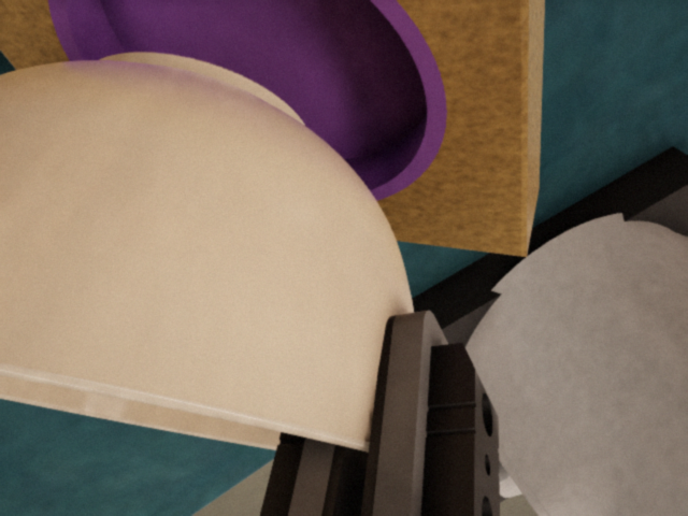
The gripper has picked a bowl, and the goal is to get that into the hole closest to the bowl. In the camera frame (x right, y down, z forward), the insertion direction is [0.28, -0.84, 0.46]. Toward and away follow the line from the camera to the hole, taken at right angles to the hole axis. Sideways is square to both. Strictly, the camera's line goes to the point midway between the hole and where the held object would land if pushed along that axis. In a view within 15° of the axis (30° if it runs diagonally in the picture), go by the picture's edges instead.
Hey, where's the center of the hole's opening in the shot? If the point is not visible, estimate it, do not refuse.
(245, 87)
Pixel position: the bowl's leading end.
(198, 119)
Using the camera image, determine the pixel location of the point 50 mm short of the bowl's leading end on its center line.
(138, 341)
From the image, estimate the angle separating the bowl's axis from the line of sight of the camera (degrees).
64°
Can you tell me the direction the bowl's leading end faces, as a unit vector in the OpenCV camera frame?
[0.17, -0.94, 0.30]
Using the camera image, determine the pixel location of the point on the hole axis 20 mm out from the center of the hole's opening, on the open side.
(212, 158)
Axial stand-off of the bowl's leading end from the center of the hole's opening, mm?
9 mm
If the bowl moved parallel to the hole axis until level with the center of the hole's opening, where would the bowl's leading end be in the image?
(213, 91)
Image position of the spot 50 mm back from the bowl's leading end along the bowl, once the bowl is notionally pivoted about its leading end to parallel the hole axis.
(98, 321)
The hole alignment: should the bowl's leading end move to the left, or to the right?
right
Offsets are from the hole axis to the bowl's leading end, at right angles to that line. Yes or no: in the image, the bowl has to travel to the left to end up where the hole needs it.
No
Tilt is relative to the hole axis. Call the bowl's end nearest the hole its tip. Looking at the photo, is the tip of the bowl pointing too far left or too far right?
It's pointing too far left.
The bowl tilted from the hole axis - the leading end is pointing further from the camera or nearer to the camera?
nearer
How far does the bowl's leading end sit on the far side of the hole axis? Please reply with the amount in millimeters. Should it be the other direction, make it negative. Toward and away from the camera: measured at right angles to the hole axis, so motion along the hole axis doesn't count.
+7
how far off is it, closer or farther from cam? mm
farther, 7 mm
